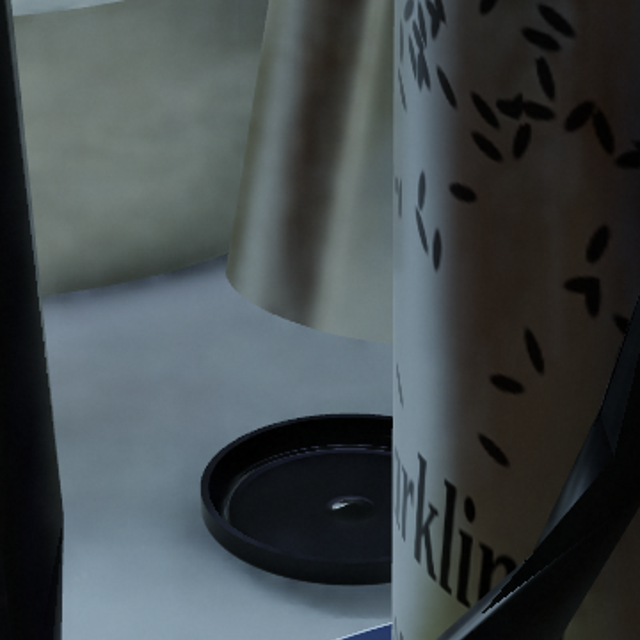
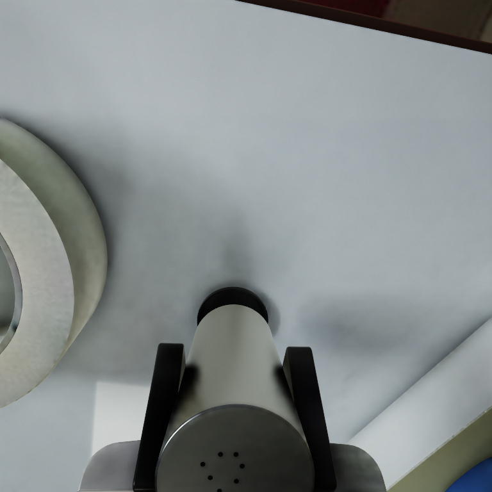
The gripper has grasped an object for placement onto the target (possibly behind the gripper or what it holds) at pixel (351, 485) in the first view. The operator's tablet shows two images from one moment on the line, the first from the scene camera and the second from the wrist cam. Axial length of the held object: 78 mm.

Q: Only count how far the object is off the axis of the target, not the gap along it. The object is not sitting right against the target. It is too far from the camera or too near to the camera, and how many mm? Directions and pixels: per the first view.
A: Too far from the camera, by 1.9 mm.
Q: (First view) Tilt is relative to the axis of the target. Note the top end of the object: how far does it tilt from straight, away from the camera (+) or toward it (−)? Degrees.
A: 8°
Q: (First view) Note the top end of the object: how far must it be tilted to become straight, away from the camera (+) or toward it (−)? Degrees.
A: -8°
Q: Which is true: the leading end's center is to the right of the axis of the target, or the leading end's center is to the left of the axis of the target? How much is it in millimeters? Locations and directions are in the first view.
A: 2.2 mm right
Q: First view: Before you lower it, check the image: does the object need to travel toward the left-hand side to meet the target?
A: Yes
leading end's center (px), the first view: (371, 292)
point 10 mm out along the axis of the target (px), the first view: (351, 404)
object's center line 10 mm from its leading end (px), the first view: (386, 204)
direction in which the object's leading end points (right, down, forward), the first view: [-0.14, 0.93, 0.34]
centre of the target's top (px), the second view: (232, 321)
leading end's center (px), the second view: (233, 343)
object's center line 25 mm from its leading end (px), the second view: (233, 369)
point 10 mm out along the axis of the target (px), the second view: (232, 333)
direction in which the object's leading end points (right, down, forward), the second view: [-0.04, -0.10, 0.99]
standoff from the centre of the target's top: 22.6 mm
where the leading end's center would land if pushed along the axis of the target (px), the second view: (233, 315)
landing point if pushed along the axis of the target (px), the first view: (371, 477)
